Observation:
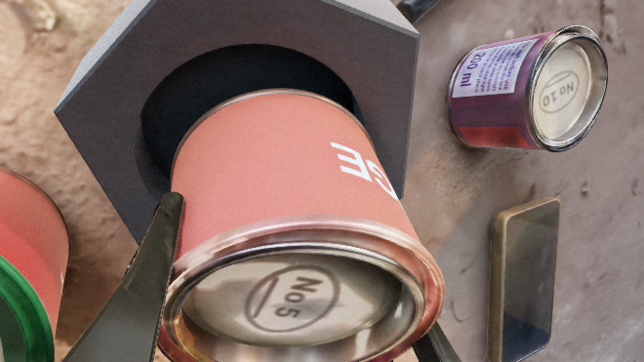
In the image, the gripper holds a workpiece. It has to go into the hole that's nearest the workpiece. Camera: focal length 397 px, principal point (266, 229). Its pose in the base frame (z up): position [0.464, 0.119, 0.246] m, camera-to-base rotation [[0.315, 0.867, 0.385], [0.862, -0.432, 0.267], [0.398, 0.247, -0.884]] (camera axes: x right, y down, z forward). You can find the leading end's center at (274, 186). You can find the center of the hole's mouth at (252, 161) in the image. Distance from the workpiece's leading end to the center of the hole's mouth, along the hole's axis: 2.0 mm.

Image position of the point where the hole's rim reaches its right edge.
(366, 147)
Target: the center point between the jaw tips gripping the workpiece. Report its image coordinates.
(293, 243)
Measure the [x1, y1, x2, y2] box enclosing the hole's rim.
[134, 44, 365, 238]
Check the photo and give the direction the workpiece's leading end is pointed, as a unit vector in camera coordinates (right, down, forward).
[-0.06, -0.69, 0.72]
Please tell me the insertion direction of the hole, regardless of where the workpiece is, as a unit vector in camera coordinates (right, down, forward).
[-0.08, -0.72, 0.69]
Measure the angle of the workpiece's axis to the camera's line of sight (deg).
38
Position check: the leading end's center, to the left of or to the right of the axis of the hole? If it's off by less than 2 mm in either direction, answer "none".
Right
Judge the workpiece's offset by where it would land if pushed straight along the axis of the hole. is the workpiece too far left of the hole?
no
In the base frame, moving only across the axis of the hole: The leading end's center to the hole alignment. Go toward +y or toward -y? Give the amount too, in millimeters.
6 mm -y
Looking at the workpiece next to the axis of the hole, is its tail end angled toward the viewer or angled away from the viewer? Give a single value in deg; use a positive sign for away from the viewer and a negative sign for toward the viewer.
-3
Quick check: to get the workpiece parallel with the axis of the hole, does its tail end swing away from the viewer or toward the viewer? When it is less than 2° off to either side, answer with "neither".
Away
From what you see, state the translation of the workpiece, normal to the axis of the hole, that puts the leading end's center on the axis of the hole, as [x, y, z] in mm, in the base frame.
[-12.1, -6.3, 2.5]
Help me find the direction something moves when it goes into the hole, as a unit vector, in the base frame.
[-0.39, 0.43, -0.82]
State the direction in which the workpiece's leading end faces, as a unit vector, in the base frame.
[-0.34, 0.44, -0.83]
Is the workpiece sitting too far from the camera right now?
Yes
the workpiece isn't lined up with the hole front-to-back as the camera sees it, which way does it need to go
forward, toward the camera
